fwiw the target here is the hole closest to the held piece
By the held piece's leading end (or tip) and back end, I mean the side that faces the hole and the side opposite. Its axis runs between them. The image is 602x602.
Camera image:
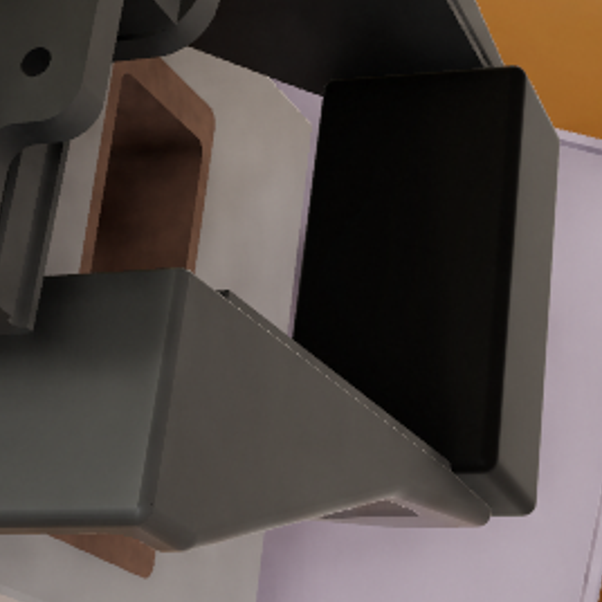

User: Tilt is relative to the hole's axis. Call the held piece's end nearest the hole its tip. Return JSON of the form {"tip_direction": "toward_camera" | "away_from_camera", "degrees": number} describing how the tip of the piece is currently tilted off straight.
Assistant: {"tip_direction": "toward_camera", "degrees": 2}
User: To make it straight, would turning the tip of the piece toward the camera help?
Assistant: No
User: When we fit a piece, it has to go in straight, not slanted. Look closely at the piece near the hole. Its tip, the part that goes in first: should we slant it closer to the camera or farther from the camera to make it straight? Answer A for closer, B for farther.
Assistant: B
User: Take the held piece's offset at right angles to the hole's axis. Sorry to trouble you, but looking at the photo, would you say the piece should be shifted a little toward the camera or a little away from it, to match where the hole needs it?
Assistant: toward
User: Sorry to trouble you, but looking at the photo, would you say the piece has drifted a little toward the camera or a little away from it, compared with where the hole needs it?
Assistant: away
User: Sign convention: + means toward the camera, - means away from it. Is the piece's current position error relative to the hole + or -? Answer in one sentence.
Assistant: The error is -.
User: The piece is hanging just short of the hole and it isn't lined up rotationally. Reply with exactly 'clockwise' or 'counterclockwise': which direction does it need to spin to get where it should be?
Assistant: counterclockwise
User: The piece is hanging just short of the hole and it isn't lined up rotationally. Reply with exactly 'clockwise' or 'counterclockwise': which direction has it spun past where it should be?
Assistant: clockwise
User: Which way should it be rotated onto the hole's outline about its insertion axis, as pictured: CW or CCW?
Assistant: CCW
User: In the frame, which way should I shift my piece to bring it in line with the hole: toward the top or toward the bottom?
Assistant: top
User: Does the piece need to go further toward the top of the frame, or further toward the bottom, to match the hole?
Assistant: Further toward the top
